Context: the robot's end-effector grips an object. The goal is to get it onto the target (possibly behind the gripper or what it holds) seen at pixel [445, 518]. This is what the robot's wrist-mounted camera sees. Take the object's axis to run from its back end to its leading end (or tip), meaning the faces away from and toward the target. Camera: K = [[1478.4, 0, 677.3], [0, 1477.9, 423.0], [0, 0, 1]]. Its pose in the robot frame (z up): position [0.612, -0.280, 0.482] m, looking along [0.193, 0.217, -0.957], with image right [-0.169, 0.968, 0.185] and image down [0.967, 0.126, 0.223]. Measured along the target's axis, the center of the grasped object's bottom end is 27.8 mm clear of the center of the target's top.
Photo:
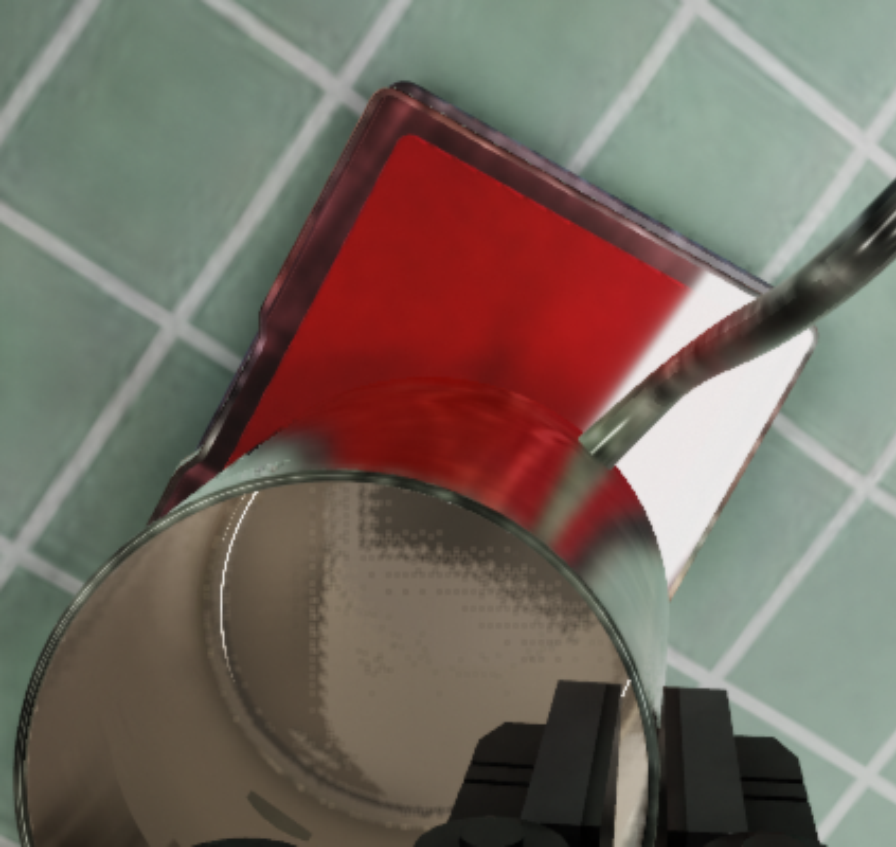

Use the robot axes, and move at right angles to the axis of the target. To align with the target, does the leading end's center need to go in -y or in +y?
+y
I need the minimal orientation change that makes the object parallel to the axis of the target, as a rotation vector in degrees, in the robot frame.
[-9, 6, 0]
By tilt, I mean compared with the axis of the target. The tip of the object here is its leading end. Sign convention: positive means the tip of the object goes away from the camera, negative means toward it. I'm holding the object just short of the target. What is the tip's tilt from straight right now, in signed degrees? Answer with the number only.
7.8
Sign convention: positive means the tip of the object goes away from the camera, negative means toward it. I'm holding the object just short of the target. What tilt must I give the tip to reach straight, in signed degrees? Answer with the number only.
-7.8
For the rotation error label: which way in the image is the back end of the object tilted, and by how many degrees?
Left, 7.7°
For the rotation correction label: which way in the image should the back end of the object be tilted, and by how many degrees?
Right, 7.7°
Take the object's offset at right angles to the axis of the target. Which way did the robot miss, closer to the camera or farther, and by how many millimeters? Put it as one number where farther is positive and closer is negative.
+5.6 mm
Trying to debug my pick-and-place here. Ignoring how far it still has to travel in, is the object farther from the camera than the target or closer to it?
Farther
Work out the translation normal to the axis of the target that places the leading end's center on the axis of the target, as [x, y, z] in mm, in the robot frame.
[-6.1, 1.6, 0.0]
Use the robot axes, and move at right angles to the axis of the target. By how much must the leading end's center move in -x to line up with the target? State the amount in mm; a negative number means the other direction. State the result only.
+6.1
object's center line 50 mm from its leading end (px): (385, 701)
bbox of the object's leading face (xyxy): [210, 384, 658, 821]
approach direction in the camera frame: [-0.19, -0.22, 0.96]
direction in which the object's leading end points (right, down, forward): [-0.04, -0.10, 0.99]
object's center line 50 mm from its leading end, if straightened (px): (447, 748)
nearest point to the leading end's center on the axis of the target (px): (451, 570)
